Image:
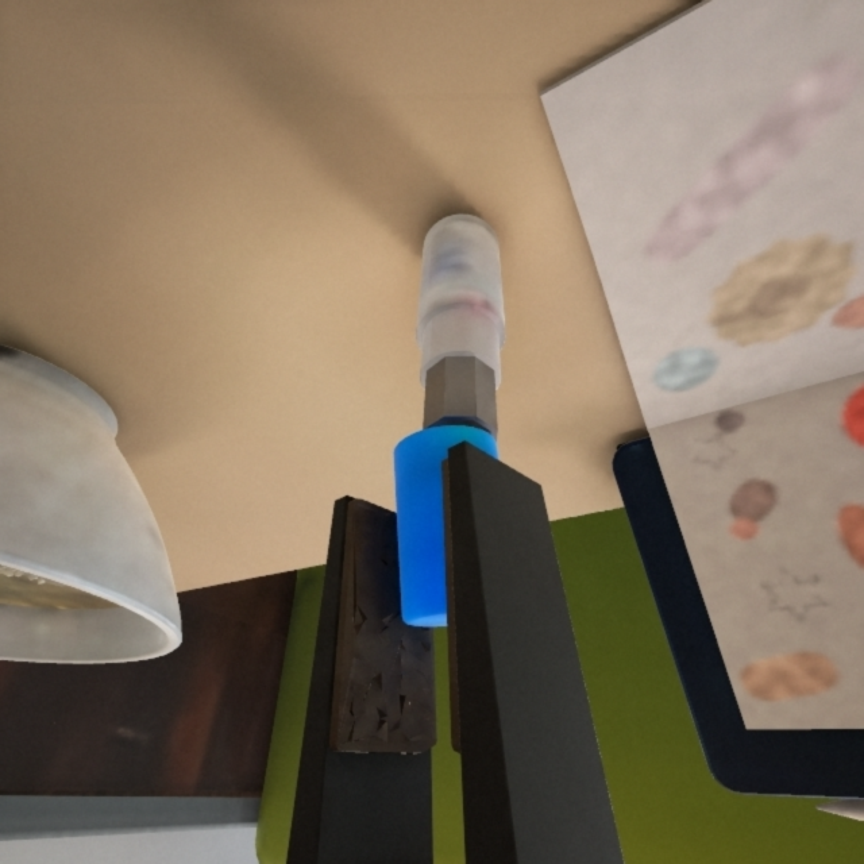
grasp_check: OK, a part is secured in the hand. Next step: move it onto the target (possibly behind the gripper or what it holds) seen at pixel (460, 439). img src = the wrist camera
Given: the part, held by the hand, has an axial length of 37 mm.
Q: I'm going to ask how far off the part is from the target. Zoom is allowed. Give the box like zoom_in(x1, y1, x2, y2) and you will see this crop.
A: zoom_in(350, 330, 540, 520)
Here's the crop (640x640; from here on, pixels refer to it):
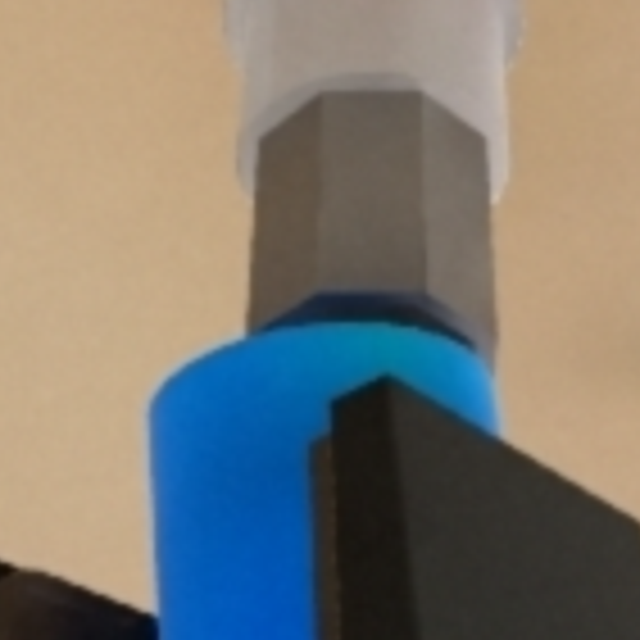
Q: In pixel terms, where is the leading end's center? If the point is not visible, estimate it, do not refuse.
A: (319, 405)
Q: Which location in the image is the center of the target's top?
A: (371, 369)
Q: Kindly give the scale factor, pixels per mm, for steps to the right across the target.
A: 14.0
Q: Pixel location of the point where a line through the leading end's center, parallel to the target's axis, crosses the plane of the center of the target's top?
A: (321, 356)
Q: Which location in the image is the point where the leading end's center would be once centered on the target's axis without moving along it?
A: (371, 417)
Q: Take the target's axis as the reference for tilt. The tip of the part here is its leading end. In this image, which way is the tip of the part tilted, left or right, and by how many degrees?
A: Left, 7 degrees
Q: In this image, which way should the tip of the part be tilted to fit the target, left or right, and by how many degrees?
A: Right, 7 degrees
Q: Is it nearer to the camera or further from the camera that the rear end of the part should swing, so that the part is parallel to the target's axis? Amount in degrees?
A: Nearer, 9°
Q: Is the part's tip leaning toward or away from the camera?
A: It's leaning toward the camera.
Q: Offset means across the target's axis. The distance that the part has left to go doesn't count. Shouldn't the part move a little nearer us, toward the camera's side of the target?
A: No
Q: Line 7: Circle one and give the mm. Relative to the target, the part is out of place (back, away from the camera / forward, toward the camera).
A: Forward, toward the camera, 1.4 mm
